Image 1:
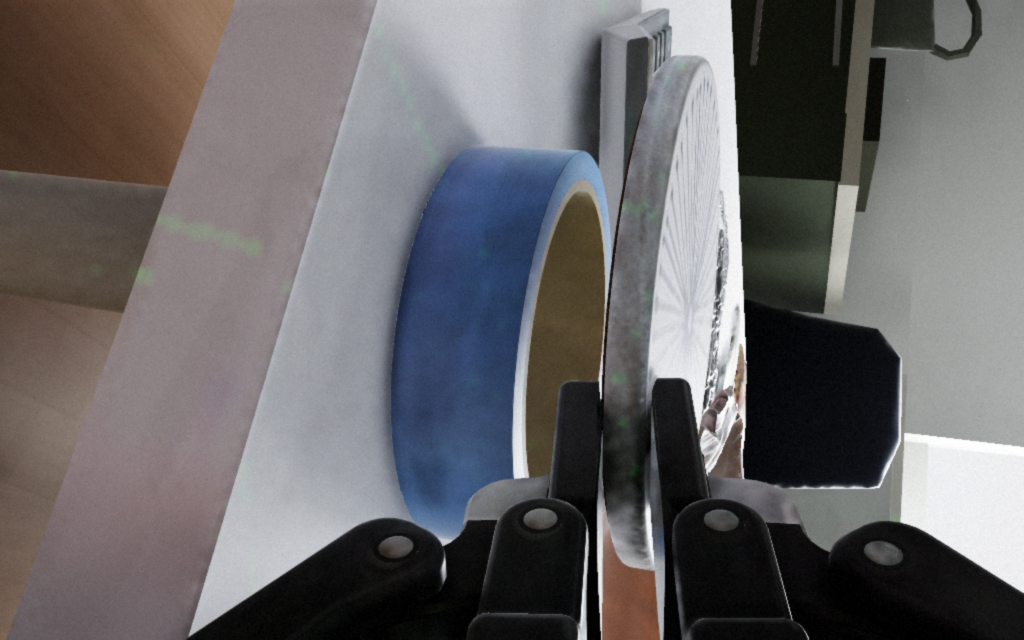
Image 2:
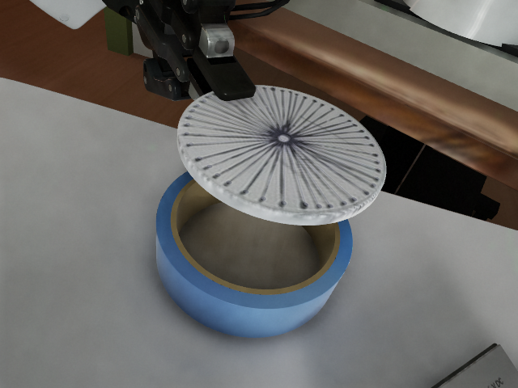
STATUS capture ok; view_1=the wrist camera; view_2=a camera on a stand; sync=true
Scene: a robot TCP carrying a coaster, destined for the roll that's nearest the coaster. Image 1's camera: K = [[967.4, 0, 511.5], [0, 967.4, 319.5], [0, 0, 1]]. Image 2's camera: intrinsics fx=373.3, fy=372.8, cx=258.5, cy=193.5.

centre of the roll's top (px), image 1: (570, 352)
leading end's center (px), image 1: (652, 312)
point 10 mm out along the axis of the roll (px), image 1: (611, 357)
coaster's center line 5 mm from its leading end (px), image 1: (676, 314)
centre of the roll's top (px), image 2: (258, 219)
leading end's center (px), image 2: (281, 149)
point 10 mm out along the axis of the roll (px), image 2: (261, 205)
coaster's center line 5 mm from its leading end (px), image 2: (283, 141)
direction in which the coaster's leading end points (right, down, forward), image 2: [-0.19, 0.71, 0.68]
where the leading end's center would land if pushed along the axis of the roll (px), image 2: (272, 182)
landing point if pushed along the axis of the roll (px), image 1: (547, 302)
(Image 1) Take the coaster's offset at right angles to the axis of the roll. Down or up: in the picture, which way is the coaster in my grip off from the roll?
up
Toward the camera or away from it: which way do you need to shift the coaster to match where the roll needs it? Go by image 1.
Away
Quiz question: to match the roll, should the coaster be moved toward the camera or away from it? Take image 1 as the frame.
Away from it
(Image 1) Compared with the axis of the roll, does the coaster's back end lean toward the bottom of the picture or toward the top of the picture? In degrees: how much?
0 degrees
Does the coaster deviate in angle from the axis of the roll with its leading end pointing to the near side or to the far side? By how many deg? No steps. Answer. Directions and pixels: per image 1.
0 degrees
